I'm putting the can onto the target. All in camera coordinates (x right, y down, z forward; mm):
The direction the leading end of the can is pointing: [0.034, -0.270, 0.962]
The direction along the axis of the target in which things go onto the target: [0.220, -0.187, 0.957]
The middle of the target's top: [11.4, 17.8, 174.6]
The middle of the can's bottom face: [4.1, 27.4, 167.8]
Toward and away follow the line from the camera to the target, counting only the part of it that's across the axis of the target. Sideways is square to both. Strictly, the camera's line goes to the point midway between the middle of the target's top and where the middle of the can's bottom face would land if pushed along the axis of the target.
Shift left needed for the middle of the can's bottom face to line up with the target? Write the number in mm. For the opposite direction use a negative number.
-0.9
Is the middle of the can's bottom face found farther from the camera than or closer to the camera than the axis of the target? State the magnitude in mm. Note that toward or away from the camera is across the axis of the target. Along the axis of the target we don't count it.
farther, 9.7 mm
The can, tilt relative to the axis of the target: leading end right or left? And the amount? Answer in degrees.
left, 12°
